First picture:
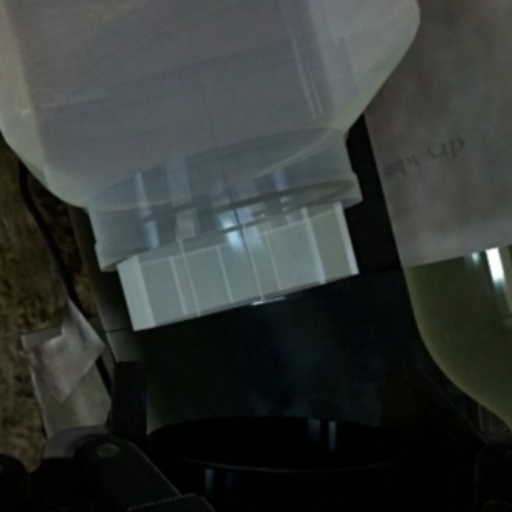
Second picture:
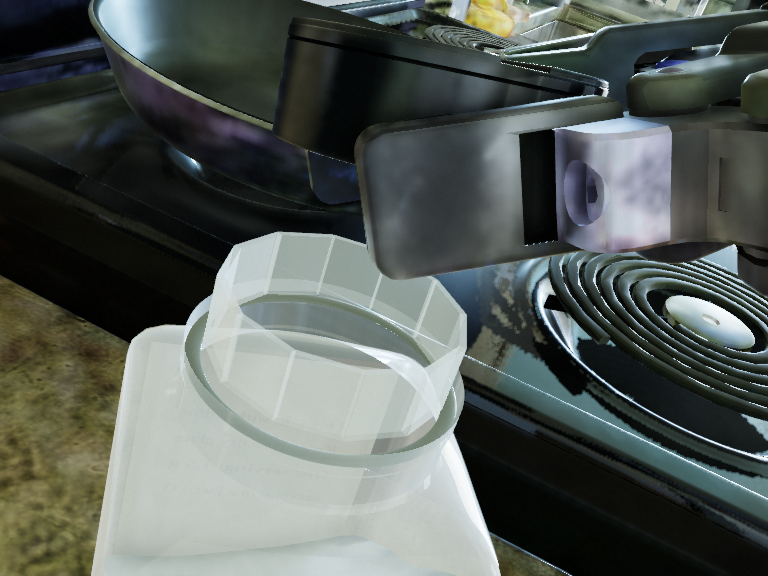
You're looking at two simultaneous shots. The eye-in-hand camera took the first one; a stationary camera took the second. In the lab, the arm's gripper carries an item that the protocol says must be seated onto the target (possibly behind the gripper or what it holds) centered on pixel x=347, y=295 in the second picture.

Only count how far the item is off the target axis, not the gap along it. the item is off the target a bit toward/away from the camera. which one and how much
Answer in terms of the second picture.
away, 4 mm
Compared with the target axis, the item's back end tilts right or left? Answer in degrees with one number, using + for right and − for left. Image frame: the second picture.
-6.0
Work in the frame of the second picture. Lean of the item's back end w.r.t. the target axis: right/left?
left
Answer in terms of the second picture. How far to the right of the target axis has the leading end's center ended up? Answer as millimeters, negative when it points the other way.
6
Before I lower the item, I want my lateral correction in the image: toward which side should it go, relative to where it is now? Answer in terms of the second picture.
The left.
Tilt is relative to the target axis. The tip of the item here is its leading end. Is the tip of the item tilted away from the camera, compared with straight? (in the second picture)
No
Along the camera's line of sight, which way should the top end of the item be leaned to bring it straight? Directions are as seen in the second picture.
Toward the camera
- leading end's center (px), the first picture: [277, 438]
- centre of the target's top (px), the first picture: [245, 301]
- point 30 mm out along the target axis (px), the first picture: [280, 436]
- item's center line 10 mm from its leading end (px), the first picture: [277, 487]
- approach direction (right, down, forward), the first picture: [-0.25, -0.97, -0.02]
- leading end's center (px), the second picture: [426, 161]
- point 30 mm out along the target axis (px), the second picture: [391, 150]
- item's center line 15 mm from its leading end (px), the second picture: [444, 76]
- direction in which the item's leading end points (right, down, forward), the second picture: [-0.20, 0.95, 0.26]
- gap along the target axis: 29 mm
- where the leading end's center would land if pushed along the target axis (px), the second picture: [381, 296]
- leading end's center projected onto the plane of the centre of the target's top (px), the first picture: [242, 303]
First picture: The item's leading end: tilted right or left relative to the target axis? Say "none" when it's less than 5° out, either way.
right
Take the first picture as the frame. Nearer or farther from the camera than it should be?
nearer
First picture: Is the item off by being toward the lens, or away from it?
Toward the lens, 7 mm.
